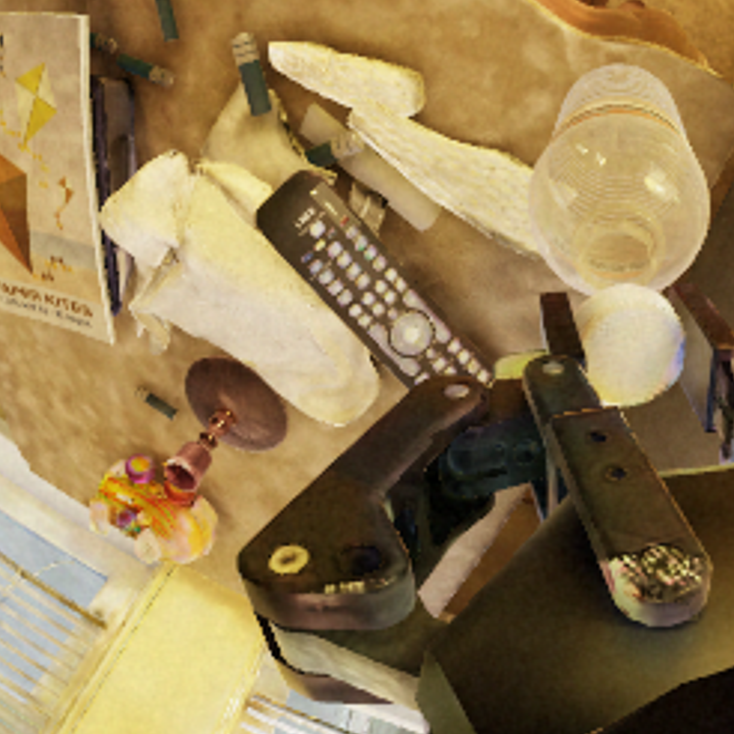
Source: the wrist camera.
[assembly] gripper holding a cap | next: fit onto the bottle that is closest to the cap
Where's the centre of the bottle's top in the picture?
[617, 263]
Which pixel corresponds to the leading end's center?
[622, 338]
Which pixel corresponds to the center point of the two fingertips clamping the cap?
[619, 323]
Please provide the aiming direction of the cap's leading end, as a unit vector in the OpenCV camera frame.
[-0.01, -0.35, 0.94]
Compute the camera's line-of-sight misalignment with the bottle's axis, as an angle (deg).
25
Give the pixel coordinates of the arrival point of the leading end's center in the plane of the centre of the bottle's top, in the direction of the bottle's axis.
[623, 274]
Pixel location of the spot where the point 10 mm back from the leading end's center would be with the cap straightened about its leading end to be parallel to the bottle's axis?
[621, 359]
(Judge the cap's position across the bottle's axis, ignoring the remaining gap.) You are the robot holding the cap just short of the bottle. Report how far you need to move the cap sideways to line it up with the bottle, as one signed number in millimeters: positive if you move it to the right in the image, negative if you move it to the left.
-1.9 mm
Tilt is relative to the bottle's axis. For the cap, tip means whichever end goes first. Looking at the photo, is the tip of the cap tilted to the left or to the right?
To the left.
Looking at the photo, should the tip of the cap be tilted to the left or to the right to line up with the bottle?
To the right.
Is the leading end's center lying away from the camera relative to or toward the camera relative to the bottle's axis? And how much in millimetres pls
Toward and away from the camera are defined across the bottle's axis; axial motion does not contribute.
3.5 mm away
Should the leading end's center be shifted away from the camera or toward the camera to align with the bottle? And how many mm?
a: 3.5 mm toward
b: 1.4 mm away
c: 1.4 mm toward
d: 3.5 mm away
a
